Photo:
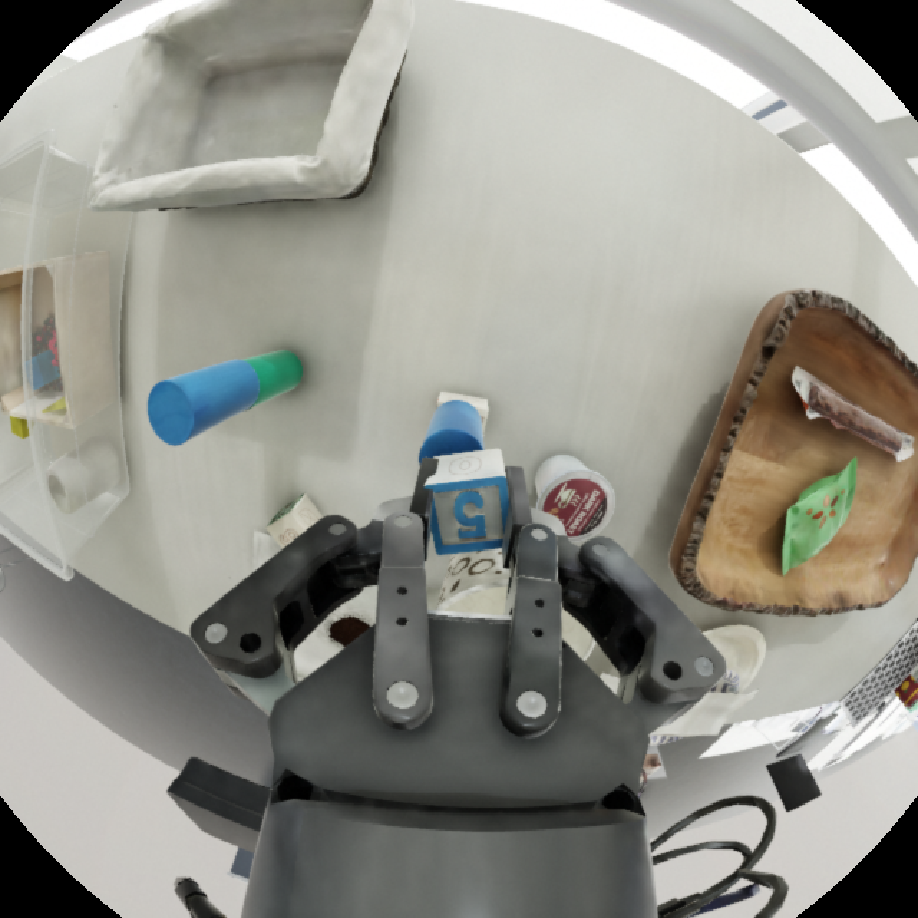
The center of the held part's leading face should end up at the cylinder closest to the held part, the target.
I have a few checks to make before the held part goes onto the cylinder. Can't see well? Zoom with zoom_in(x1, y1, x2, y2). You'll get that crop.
zoom_in(380, 410, 550, 580)
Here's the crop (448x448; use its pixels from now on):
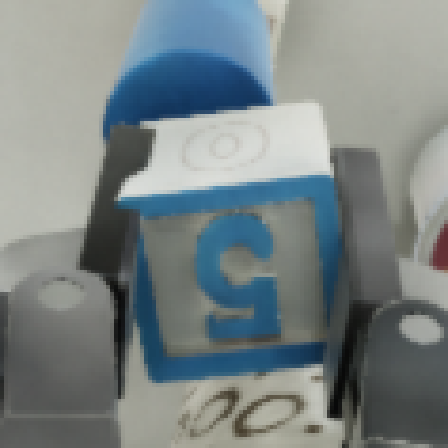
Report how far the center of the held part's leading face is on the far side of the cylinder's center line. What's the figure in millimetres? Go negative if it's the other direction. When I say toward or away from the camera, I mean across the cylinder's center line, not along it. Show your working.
Leading end at x=239, y=197, cylinder at x=189, y=134
Gap along the axis ≈ 7.1 mm
Pushed straight on, it lands at x=239, y=179
Its miss has a component of 42.7 px further from the camera
Scale that way ≈ 5.55 px/mm
Offset = 42.7 / 5.55 = 7.7 mm
Final answer: 7.7
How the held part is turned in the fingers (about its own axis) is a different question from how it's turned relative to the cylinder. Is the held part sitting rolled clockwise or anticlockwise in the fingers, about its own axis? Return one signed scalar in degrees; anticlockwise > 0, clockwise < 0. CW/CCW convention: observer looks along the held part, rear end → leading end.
13
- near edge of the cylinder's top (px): x=194, y=48
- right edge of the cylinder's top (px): x=278, y=139
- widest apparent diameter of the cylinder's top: 177 px
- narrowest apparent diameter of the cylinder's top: 162 px
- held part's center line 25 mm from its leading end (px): x=238, y=272
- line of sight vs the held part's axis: 25°
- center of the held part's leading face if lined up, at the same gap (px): x=187, y=150
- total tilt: 0°
